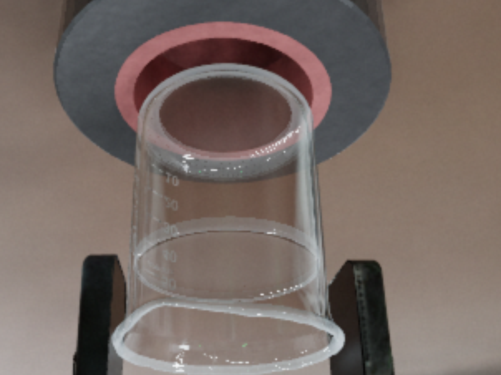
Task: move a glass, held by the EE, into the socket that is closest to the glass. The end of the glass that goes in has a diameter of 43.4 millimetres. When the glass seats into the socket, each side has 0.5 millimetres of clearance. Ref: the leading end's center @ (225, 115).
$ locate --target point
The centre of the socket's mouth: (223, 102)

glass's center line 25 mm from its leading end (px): (226, 202)
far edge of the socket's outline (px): (223, 152)
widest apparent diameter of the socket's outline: 179 px
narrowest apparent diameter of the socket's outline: 114 px
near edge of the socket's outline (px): (223, 37)
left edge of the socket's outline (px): (134, 102)
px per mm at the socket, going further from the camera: 2.5
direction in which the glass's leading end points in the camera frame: [-0.02, -0.92, 0.40]
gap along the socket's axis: 2 mm
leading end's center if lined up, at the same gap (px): (223, 110)
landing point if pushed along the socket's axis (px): (225, 107)
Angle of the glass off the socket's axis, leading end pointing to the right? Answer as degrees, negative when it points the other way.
0
